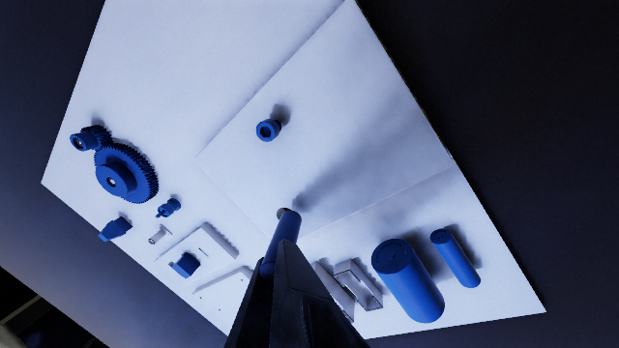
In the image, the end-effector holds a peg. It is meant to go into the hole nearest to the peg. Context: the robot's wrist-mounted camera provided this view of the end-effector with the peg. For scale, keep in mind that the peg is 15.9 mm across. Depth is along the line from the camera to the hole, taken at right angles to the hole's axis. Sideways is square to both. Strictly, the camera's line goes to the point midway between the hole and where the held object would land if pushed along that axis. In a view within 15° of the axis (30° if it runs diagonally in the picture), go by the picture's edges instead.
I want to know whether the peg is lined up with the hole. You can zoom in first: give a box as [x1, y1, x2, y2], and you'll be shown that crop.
[220, 170, 350, 300]
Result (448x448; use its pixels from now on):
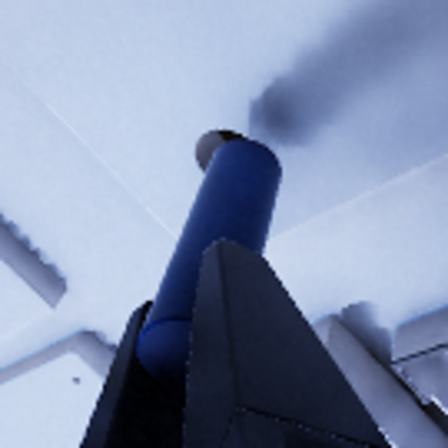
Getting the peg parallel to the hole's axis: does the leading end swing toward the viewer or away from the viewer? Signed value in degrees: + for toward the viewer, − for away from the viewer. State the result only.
7
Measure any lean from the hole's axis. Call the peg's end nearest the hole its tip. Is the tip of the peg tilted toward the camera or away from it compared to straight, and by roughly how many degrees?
Away from the camera, 7°
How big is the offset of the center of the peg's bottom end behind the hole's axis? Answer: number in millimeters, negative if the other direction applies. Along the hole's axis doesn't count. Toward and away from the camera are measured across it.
-10
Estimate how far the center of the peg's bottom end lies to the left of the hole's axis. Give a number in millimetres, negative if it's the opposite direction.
-5
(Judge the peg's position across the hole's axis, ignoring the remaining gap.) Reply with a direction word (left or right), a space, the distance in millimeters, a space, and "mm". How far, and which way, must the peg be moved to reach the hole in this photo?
left 5 mm
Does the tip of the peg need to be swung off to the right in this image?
Yes.
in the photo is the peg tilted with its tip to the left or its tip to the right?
left
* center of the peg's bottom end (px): (246, 169)
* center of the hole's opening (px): (227, 159)
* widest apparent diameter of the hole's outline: 71 px
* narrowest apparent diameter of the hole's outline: 53 px
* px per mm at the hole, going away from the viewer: 3.2
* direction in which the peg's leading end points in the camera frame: [0.11, -0.39, 0.92]
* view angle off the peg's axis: 37°
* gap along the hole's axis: 11 mm
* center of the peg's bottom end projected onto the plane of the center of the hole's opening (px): (260, 139)
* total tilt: 8°
